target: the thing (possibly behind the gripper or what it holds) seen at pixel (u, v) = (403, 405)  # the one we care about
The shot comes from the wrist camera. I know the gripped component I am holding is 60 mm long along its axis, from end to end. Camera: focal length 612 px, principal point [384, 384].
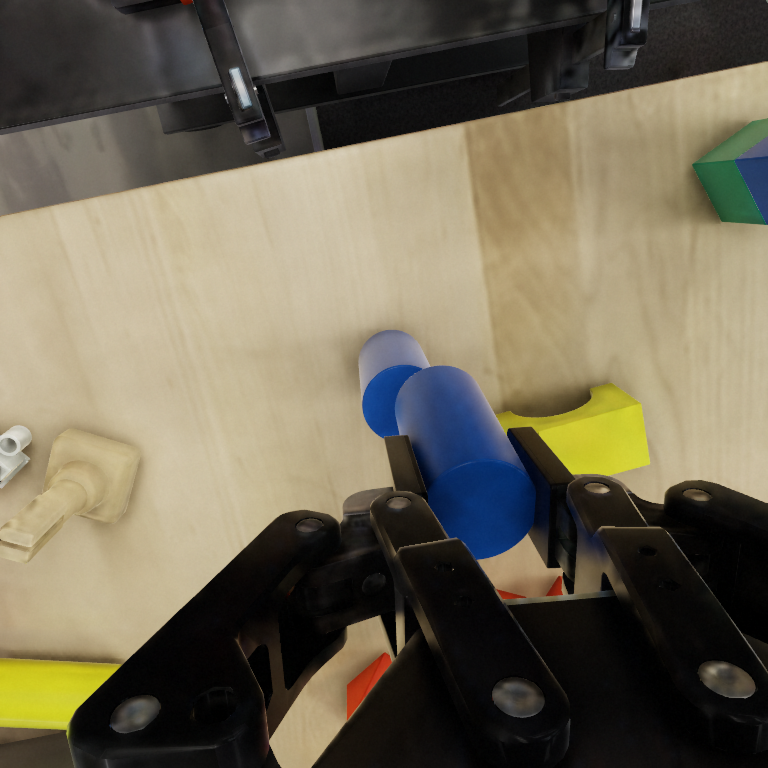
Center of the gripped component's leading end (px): [438, 405]
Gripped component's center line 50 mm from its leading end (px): [470, 490]
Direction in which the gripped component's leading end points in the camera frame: [-0.08, -0.40, 0.91]
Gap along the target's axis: 14.7 mm
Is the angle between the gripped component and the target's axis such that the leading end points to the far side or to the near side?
Near side
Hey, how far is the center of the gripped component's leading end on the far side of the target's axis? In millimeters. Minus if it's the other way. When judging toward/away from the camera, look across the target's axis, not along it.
-0.9
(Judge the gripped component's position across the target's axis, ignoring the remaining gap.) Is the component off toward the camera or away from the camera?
toward the camera
